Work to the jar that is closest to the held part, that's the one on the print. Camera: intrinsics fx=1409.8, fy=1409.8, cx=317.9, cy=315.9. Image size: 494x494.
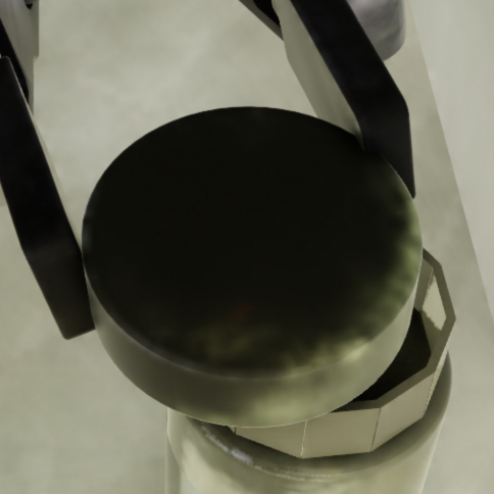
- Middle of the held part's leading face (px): (252, 291)
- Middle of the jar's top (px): (321, 301)
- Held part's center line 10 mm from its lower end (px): (252, 249)
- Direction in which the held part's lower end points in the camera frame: [-0.05, 0.54, 0.84]
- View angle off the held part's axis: 34°
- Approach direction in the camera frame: [-0.09, 0.60, 0.80]
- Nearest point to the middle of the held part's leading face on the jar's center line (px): (324, 281)
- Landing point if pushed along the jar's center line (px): (250, 311)
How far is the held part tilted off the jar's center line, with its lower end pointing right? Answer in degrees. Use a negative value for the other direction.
2
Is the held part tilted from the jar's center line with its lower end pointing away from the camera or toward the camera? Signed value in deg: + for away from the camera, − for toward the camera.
5
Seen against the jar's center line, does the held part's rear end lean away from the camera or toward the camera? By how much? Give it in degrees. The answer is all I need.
Toward, 5°
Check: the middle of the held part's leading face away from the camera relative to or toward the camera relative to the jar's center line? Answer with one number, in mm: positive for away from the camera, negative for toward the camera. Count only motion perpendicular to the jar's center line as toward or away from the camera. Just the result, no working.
-3.2
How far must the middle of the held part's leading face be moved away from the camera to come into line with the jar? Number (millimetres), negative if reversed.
3.2
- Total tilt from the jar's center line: 5°
